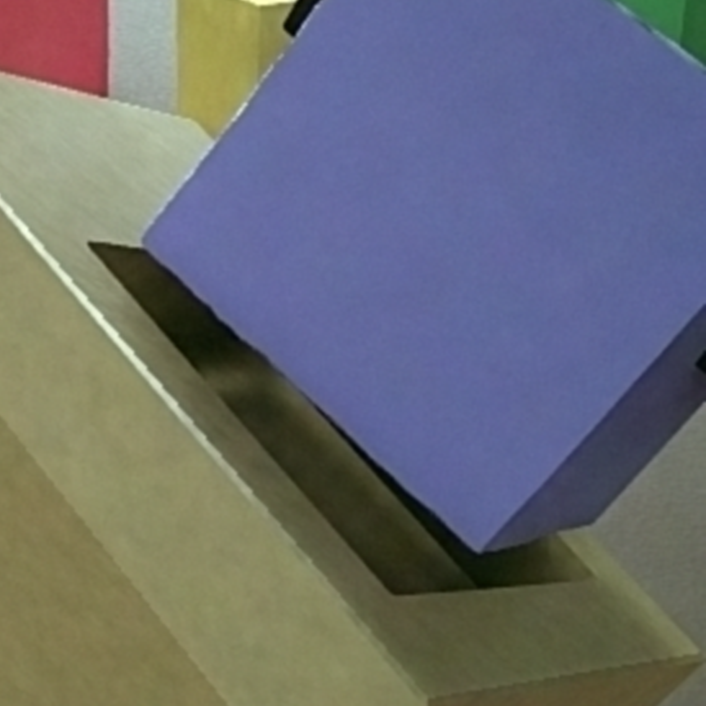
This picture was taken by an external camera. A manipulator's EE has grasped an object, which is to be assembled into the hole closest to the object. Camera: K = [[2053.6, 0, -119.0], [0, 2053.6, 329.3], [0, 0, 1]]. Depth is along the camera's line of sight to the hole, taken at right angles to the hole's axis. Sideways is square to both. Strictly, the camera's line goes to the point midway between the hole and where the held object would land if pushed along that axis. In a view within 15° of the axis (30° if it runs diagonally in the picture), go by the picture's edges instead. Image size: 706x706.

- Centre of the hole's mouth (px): [346, 413]
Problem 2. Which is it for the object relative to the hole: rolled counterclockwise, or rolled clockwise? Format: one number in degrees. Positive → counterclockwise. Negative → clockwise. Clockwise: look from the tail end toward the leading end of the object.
+8
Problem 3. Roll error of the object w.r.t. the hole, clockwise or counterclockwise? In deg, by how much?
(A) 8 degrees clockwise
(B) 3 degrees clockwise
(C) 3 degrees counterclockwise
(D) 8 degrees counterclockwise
D
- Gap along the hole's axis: 4.8 mm
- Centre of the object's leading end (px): [370, 390]
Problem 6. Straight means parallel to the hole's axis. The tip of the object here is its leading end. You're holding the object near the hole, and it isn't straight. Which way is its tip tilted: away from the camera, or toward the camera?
toward
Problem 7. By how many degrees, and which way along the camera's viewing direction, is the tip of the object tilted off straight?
5° toward the camera
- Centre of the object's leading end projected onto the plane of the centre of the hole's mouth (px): [348, 415]
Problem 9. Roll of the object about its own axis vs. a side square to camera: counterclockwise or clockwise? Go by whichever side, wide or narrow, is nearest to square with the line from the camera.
Clockwise
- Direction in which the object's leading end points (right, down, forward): [-0.56, 0.76, 0.33]
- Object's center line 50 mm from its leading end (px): [620, 99]
